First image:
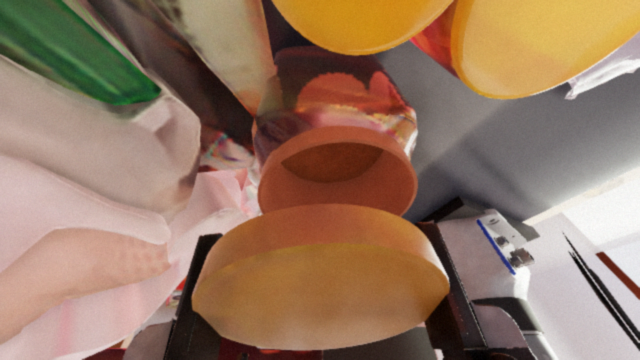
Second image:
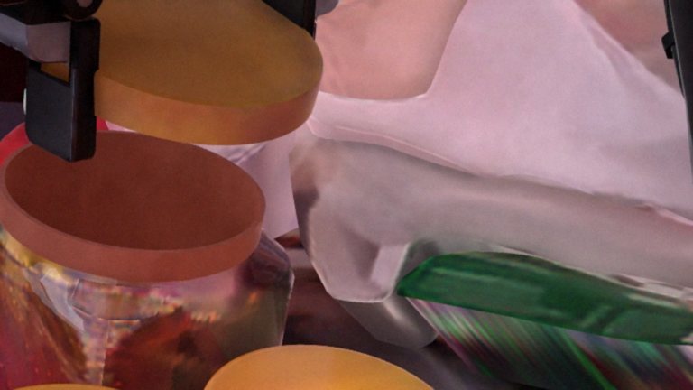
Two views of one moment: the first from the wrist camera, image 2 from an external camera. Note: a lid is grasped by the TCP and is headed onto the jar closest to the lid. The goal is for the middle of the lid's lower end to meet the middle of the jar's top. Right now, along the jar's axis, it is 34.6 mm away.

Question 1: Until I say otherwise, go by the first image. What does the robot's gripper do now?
Swing the lid's back end 7° away from the viewer, pivoting on its leading end. Shift the lid 9 mm to the right. Then slide it straight on.
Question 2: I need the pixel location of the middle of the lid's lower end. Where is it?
(321, 280)
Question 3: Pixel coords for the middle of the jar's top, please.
(337, 203)
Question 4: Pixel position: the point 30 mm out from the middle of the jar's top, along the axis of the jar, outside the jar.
(344, 266)
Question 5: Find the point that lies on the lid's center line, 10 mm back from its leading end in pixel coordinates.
(323, 311)
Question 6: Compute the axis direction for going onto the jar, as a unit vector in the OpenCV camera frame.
[-0.04, -0.72, 0.69]
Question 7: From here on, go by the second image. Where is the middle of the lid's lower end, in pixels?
(174, 67)
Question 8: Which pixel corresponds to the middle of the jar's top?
(134, 186)
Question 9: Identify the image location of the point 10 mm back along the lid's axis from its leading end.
(182, 34)
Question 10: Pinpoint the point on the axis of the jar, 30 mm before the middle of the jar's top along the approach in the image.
(147, 88)
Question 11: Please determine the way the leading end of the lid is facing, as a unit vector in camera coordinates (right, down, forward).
[-0.26, 0.82, 0.51]
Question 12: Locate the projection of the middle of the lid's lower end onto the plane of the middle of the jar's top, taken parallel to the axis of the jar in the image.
(159, 180)
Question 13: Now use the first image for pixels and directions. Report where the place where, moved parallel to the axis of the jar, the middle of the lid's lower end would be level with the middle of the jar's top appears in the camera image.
(318, 204)
